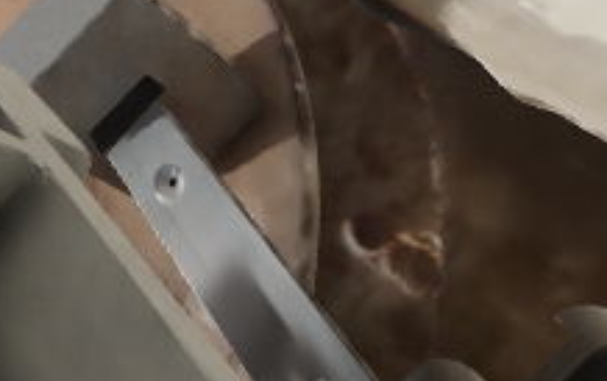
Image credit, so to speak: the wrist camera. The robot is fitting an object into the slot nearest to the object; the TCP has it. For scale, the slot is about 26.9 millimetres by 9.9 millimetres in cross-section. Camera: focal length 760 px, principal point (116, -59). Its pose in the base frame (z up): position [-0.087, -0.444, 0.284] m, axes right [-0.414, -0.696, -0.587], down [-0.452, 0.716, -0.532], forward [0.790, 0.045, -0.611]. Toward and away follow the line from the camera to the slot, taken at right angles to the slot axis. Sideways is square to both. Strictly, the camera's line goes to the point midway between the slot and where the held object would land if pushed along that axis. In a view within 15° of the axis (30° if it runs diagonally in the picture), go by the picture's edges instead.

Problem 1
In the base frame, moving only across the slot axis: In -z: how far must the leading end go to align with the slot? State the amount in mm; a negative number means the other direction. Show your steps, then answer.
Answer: Move right ≈ -0.4 mm, along [0.00, -0.96, -0.26]
Move away from the camera ≈ -4.5 mm, along [0.00, 0.26, -0.96]
z: -0.4 × -0.26 + -4.5 × -0.96 = 4.4 mm
=> -4.4
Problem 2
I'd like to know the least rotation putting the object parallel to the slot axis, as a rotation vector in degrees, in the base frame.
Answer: [0, 4, 0]
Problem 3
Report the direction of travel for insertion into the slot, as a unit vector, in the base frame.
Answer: [1.00, 0.00, 0.00]
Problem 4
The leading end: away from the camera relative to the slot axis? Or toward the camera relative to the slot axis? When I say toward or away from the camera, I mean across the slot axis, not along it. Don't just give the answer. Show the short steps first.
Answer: Leading end at (135, 129), slot at (123, 114)
Gap along the axis ≈ 3.0 mm
Pushed straight in, it lands at (130, 122)
Its miss has a component of 10.6 px away from the camera
Scale that way ≈ 2.34 px/mm
Offset = 10.6 / 2.34 = 4.5 mm
=> Away
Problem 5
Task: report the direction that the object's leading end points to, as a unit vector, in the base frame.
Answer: [1.00, 0.00, 0.06]
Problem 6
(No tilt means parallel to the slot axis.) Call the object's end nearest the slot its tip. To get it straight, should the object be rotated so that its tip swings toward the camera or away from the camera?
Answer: Away from the camera
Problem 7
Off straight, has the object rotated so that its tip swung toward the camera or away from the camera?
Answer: Toward the camera
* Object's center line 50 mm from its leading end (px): (234, 269)
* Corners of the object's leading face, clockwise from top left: (155, 99), (164, 104), (115, 158), (105, 154)
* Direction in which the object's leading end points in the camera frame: [-0.45, -0.48, 0.75]
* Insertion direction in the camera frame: [-0.41, -0.45, 0.79]
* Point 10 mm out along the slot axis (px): (139, 137)
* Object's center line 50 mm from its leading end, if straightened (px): (227, 267)
